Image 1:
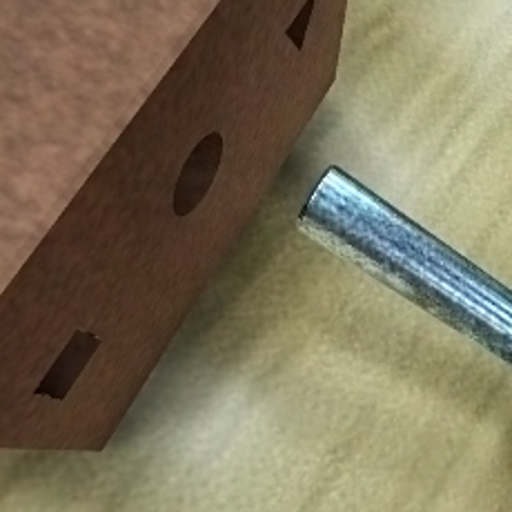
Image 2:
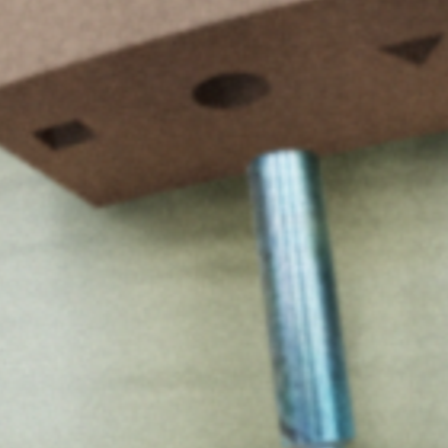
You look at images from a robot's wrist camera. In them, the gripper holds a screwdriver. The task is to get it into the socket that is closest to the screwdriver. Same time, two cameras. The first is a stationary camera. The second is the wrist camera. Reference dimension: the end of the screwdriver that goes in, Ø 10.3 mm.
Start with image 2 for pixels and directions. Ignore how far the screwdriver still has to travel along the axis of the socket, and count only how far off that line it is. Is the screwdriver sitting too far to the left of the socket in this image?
No
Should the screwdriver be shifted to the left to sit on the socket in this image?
Yes
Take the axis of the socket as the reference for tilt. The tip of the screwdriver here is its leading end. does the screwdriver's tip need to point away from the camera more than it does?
yes
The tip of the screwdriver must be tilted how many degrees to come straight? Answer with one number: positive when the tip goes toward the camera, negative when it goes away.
-6°
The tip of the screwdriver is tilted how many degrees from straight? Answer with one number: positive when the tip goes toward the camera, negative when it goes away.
+6°
